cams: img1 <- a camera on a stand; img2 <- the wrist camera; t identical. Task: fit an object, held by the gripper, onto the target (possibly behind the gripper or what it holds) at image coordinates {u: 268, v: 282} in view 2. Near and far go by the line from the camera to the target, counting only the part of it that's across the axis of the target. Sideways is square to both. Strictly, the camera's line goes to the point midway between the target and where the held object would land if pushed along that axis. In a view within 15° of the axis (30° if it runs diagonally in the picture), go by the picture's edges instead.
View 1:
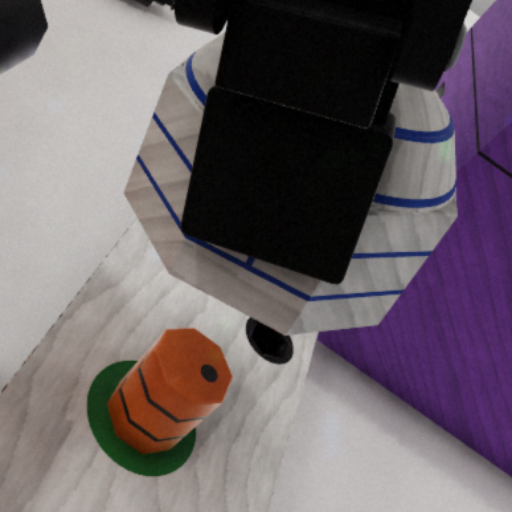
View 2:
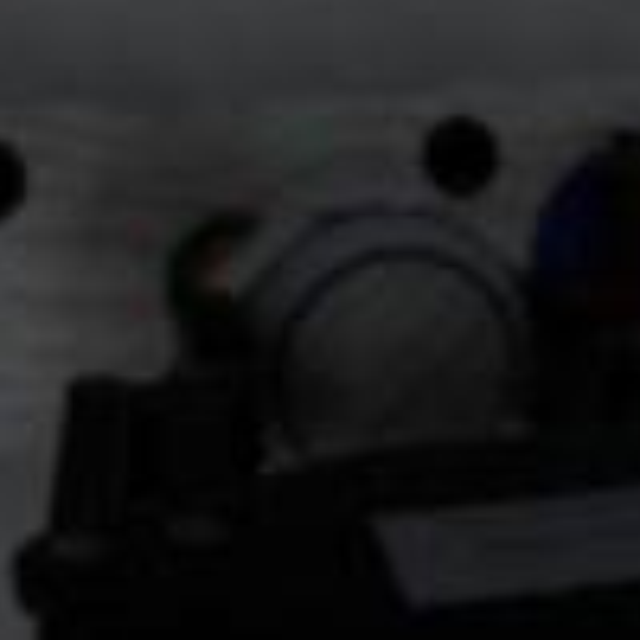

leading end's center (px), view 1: (259, 231)
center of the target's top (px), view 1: (195, 362)
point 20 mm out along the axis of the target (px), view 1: (257, 300)
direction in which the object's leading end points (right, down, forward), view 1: [-0.34, 0.78, 0.53]
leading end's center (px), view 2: (352, 330)
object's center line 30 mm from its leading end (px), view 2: (406, 380)
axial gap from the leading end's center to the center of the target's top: 33.0 mm
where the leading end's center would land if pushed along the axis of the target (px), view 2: (289, 330)
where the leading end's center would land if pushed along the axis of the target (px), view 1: (156, 348)
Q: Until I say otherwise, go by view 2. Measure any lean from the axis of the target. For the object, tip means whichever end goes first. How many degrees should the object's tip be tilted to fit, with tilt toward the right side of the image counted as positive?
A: -4°
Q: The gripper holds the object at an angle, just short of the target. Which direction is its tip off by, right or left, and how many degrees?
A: Right, 4 degrees
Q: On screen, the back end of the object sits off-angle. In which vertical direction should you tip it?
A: Up
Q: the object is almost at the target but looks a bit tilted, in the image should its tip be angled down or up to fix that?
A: its tip should be angled down.
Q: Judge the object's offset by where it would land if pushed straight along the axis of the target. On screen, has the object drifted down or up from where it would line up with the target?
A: Down
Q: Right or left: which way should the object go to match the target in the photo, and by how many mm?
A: Left, 3.2 mm
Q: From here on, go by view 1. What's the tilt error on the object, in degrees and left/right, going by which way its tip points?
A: 11° right
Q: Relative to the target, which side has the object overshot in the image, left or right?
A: Left
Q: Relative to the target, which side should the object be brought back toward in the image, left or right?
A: Right
